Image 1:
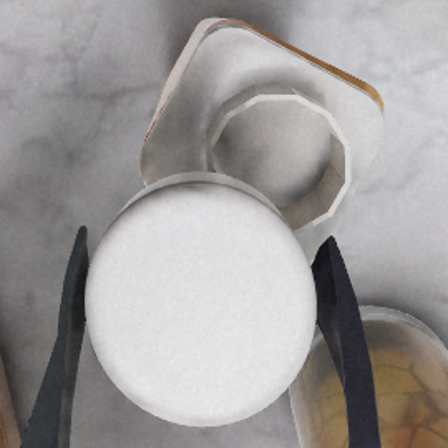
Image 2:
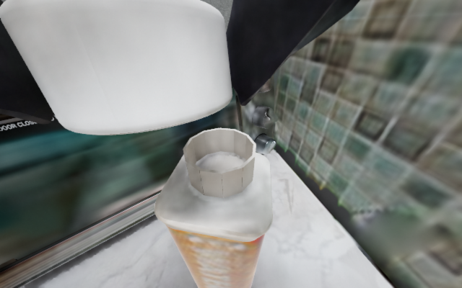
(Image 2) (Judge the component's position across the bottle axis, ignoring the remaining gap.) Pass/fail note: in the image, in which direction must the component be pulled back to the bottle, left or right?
Right
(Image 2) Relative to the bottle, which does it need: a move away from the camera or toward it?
away
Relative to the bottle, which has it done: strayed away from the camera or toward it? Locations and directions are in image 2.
toward
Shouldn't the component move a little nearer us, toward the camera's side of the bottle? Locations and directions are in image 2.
No
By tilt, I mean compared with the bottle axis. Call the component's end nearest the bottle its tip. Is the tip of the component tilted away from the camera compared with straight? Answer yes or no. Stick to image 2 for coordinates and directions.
no
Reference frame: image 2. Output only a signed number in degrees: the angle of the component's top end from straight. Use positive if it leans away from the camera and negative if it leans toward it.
9
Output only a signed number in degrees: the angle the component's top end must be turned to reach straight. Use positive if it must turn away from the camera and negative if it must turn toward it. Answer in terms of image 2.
-9
